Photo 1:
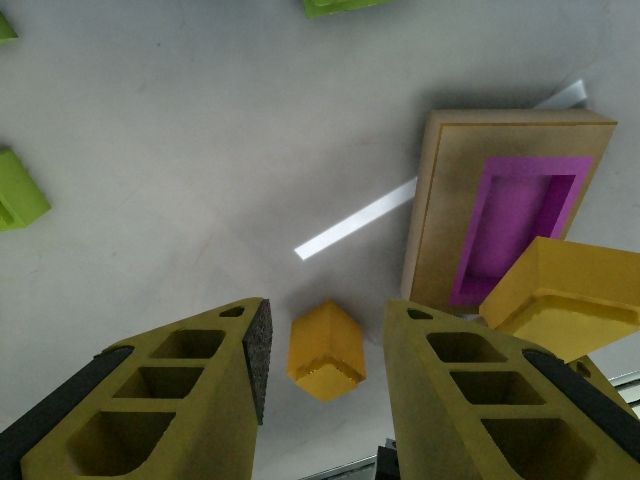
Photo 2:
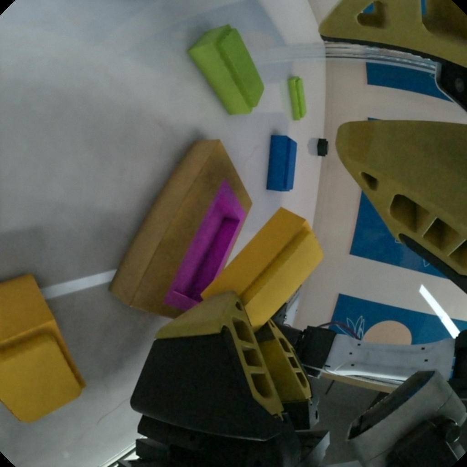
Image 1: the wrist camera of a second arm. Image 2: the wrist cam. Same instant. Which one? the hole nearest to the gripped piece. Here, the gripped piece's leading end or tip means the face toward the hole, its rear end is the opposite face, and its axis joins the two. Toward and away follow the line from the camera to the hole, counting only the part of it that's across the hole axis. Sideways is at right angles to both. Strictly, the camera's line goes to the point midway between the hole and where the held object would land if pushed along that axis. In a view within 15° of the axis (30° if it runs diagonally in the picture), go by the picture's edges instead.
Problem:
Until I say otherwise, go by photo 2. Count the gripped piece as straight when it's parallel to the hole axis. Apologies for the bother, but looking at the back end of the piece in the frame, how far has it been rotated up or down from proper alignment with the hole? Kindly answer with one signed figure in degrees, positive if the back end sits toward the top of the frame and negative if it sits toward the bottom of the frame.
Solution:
-19°
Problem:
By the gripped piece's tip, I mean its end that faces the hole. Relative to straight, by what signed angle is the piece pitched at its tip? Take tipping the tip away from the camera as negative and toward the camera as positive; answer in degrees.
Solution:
-22°
